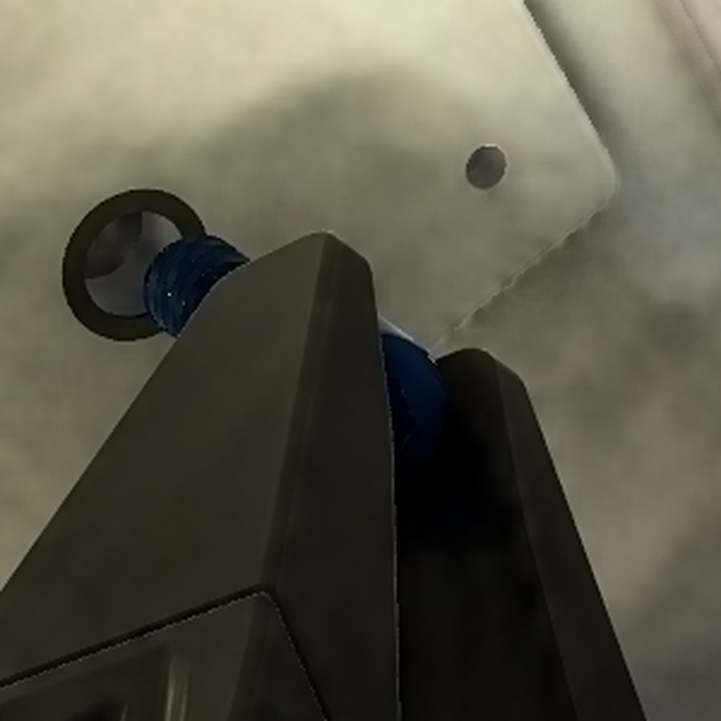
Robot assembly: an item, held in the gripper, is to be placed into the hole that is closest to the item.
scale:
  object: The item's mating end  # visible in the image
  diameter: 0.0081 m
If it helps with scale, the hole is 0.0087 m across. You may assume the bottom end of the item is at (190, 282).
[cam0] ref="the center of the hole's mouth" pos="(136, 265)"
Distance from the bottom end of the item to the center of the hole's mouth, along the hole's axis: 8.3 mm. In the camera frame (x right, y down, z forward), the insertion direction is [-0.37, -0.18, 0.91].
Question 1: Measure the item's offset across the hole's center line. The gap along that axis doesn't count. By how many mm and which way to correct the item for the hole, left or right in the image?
1 mm left
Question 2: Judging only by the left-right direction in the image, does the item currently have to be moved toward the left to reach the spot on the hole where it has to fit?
Yes
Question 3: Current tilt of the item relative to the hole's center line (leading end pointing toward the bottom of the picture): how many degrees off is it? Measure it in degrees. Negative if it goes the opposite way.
0
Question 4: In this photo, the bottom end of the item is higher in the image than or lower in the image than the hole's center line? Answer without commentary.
Higher
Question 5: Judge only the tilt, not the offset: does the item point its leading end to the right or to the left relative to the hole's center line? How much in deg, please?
Left, 1 deg
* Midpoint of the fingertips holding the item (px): (344, 314)
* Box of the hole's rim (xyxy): [84, 212, 188, 319]
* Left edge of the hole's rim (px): (84, 272)
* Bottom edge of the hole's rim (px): (136, 318)
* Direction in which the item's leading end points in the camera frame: [-0.38, -0.19, 0.91]
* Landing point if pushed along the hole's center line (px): (150, 248)
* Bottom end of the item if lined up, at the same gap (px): (176, 299)
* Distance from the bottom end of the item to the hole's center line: 2 mm
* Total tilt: 1 deg
